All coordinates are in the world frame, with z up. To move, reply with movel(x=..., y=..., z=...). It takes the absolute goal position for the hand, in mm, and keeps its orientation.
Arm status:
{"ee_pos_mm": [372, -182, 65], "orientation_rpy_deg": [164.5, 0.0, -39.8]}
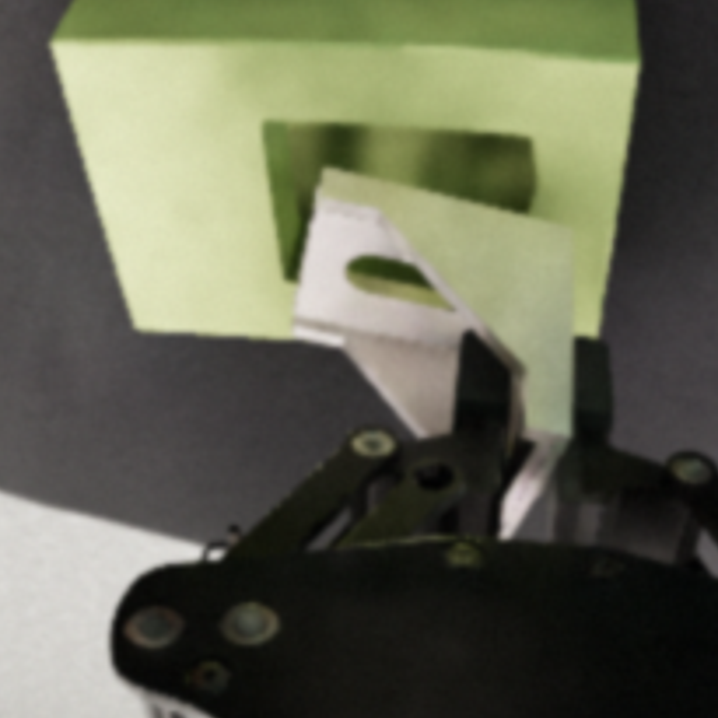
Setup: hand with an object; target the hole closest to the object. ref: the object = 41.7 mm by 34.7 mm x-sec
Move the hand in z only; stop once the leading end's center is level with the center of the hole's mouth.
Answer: movel(x=372, y=-182, z=62)

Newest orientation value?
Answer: [164.5, 0.0, -39.8]
